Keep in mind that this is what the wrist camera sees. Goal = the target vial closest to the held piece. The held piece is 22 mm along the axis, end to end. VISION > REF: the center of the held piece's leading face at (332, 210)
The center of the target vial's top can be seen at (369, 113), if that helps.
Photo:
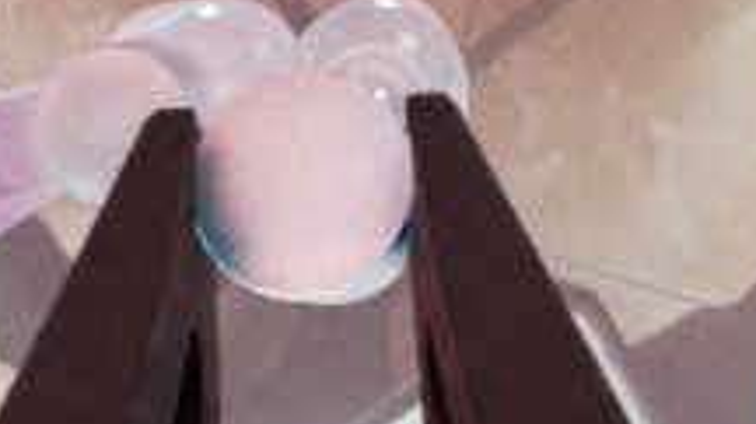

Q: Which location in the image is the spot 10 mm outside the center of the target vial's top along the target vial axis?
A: (365, 129)
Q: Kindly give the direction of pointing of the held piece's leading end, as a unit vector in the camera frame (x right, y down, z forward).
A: [0.09, 0.31, 0.95]
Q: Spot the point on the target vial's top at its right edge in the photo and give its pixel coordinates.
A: (427, 114)
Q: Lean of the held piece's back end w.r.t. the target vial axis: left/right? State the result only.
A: Left
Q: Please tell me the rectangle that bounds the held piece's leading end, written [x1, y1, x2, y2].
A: [243, 121, 422, 304]
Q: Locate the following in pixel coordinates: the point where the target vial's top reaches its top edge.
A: (369, 56)
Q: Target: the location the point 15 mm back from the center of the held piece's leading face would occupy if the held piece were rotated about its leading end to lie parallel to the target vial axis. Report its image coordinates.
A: (317, 257)
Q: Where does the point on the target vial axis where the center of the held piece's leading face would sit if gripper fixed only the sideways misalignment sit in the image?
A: (362, 141)
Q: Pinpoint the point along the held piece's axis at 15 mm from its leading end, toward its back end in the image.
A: (311, 190)
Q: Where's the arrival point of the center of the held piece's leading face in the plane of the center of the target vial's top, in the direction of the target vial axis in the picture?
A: (344, 172)
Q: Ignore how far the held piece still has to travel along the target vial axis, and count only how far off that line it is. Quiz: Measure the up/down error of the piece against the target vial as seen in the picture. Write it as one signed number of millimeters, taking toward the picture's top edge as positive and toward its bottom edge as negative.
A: -6.4 mm
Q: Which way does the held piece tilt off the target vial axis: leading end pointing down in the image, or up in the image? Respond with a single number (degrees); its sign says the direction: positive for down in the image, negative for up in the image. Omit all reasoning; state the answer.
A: 20
